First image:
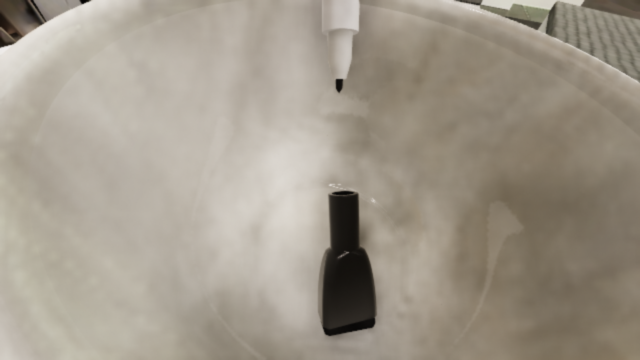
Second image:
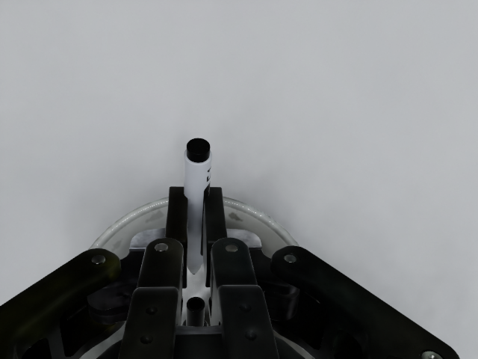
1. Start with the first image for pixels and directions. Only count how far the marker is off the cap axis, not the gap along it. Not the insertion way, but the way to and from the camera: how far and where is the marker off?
5.3 mm too close to the camera
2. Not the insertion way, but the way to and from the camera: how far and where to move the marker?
5.3 mm farther from the camera
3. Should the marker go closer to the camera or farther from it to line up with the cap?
Farther
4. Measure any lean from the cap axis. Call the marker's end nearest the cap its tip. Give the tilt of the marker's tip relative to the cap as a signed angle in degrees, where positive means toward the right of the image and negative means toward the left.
-3.3°
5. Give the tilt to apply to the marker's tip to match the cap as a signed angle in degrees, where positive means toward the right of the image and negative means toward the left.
+3.3°
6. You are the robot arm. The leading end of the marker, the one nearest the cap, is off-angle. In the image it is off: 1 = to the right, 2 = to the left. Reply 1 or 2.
2
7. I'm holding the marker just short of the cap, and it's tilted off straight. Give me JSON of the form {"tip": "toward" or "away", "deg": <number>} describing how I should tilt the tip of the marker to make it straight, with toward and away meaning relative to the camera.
{"tip": "toward", "deg": 11.4}
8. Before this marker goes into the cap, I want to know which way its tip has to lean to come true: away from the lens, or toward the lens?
Toward the lens
